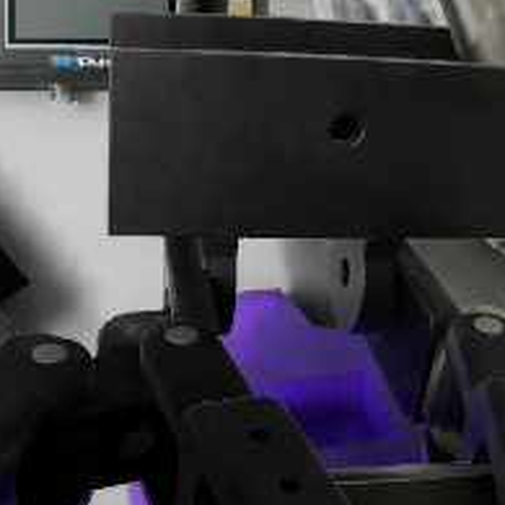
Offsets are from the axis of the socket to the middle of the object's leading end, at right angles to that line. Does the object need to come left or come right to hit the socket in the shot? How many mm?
Right, 2 mm
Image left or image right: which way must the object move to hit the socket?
Image right
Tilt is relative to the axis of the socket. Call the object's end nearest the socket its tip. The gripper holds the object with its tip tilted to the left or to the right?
The tip is tilted to the left.
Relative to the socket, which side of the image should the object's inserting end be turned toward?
Right
